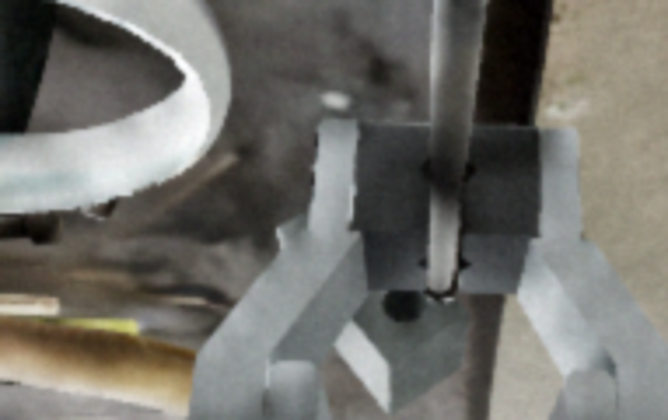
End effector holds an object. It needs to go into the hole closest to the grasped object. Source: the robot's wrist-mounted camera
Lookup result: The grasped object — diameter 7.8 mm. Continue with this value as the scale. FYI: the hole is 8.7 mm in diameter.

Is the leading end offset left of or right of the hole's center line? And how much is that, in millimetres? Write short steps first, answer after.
Leading end at (439, 284), hole at (404, 303)
Gap along the axis ≈ 2.1 mm
Pushed straight in, it lands at (438, 289)
Its miss has a component of 34.1 px right
Scale that way ≈ 4.94 px/mm
Offset = 34.1 / 4.94 = 6.9 mm
So: 6.9 mm right
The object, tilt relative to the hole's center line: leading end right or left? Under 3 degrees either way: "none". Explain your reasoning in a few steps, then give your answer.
Leading end at (439, 284)
50 mm back along its center line: (443, 220)
If it were straight, that would be at (447, 132)
The difference has a component of 2.2 px left
At about 6.35 px/mm, that's 2.2 / 6.35 = 0.3 mm
Its back end leans asin(0.3 / 50) = 0° that way
So: none
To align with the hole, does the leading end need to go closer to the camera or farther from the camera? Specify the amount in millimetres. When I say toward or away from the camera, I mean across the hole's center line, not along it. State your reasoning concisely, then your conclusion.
Leading end at (439, 284), hole at (404, 303)
Gap along the axis ≈ 2.1 mm
Pushed straight in, it lands at (438, 289)
Its miss has a component of 14.6 px farther from the camera
Scale that way ≈ 4.33 px/mm
Offset = 14.6 / 4.33 = 3.4 mm
So: 3.4 mm closer
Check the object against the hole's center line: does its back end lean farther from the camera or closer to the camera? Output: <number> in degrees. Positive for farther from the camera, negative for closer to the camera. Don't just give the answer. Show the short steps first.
If it were straight, the object would be seen about 29° from end-on
It's seen about 12° from end-on
Its back end leans 29 - 12 = 17° closer to the camera, so its leading end points farther from the camera
So: -17
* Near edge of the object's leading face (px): (438, 304)
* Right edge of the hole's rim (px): (426, 304)
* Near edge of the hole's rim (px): (403, 323)
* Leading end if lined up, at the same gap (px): (404, 298)
